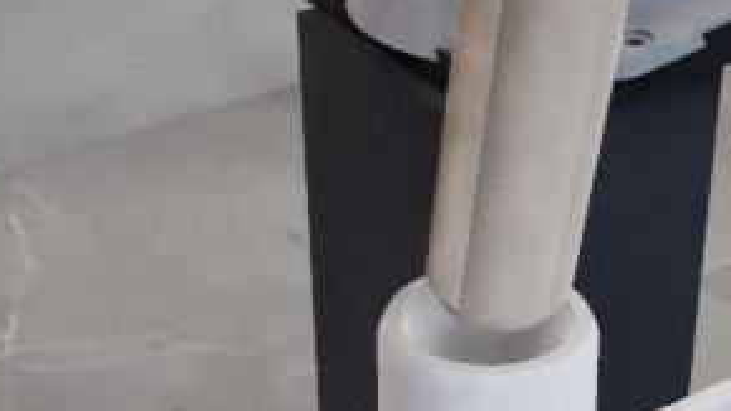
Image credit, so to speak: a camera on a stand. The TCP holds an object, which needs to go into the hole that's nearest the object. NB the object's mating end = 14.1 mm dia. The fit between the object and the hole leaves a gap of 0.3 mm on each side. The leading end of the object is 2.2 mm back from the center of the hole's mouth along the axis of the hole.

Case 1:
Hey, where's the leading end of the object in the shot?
[491, 299]
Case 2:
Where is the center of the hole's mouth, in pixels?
[488, 317]
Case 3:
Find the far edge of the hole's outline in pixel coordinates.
[489, 274]
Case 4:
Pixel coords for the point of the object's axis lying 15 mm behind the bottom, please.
[513, 149]
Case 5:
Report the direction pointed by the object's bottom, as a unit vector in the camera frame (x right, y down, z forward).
[-0.09, 0.76, 0.65]
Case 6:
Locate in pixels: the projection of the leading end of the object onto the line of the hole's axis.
[488, 295]
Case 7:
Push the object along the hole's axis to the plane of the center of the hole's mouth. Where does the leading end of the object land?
[491, 321]
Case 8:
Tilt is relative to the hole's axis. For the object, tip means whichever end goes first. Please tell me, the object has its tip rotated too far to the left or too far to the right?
Too far to the left.
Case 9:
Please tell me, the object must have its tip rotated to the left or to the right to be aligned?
To the right.
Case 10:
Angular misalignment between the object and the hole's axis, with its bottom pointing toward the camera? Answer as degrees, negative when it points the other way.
-1
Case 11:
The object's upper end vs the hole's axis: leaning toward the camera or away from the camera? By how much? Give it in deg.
1° toward
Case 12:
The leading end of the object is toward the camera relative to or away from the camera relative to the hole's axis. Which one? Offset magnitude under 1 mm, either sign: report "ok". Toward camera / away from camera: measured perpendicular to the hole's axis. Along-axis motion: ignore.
ok
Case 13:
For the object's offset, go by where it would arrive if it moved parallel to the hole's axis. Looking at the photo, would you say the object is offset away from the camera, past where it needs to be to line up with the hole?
No
